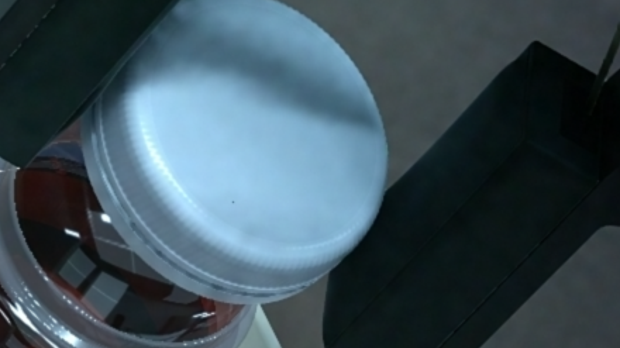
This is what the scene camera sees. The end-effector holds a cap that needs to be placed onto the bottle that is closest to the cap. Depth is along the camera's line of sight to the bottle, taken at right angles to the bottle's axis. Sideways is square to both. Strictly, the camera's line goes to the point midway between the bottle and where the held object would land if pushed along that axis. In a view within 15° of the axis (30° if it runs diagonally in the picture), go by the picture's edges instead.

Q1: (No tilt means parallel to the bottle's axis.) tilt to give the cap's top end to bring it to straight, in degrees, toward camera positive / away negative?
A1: -7°

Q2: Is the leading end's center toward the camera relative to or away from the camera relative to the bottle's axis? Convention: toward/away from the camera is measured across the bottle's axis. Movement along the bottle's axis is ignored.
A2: away

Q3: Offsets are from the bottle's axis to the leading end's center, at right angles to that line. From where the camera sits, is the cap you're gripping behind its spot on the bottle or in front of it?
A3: Behind
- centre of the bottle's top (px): [169, 185]
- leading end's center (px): [217, 159]
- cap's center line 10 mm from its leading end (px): [256, 129]
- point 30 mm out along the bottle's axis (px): [279, 55]
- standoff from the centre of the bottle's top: 7 mm
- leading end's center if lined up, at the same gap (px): [194, 156]
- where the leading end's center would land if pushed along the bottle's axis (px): [192, 189]
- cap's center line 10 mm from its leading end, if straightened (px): [253, 117]
